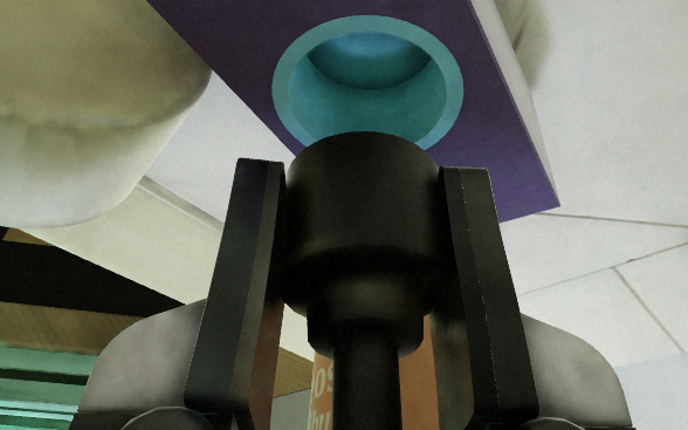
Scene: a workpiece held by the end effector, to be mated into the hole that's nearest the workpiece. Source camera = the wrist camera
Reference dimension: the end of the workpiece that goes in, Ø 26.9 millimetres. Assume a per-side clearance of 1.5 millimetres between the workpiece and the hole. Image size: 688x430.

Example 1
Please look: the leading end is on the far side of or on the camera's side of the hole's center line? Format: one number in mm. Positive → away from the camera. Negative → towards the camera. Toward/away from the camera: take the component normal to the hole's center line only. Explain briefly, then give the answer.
Leading end at (363, 184), hole at (367, 100)
Gap along the axis ≈ 17.3 mm
Pushed straight in, it lands at (366, 117)
Its miss has a component of 16.8 px away from the camera
Scale that way ≈ 3.95 px/mm
Offset = 16.8 / 3.95 = 4.3 mm
=> 4.3
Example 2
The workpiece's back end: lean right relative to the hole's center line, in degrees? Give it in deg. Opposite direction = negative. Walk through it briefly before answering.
Leading end at (363, 184)
30 mm back along its center line: (360, 351)
If it were straight, that would be at (356, 351)
The difference has a component of 4.0 px right
At about 7.27 px/mm, that's 4.0 / 7.27 = 0.6 mm
Its back end leans asin(0.6 / 30) = 1° that way, so its leading end points left
=> 1
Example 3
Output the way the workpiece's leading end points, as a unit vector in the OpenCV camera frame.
[0.01, -0.77, 0.63]
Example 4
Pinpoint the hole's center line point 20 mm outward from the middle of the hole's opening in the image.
(363, 180)
